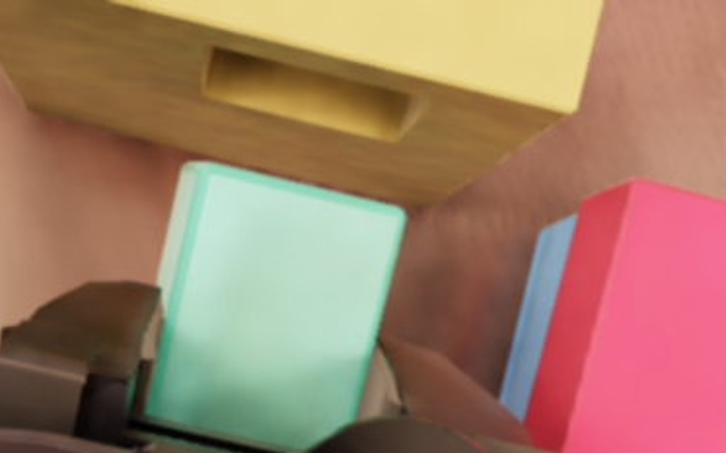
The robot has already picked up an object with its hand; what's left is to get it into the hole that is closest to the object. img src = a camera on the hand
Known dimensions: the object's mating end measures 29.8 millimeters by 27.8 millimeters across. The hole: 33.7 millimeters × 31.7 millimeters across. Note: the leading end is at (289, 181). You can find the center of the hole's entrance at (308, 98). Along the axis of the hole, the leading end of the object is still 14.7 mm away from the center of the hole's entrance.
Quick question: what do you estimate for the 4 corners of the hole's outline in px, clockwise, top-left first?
(202, 43), (435, 100), (396, 143), (201, 96)
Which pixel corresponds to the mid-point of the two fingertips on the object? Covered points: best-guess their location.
(250, 378)
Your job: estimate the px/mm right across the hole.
6.5
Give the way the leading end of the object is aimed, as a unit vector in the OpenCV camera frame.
[0.23, -0.96, -0.17]
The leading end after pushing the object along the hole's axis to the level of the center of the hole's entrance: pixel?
(312, 84)
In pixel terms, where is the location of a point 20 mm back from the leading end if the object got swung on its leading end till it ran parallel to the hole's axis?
(257, 314)
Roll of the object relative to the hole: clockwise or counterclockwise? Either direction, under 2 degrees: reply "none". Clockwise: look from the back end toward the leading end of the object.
clockwise
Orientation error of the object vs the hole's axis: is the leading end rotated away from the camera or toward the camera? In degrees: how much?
9.0 degrees toward
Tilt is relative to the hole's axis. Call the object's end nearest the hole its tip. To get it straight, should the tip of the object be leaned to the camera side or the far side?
Lean it 9.0° to the far side.
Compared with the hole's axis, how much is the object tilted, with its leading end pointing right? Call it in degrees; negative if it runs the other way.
0.0
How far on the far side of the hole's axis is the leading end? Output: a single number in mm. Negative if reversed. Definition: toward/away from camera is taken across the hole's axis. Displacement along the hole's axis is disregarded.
-8.5
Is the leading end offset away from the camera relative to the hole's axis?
no
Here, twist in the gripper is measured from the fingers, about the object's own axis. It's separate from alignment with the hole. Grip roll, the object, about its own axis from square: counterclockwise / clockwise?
clockwise
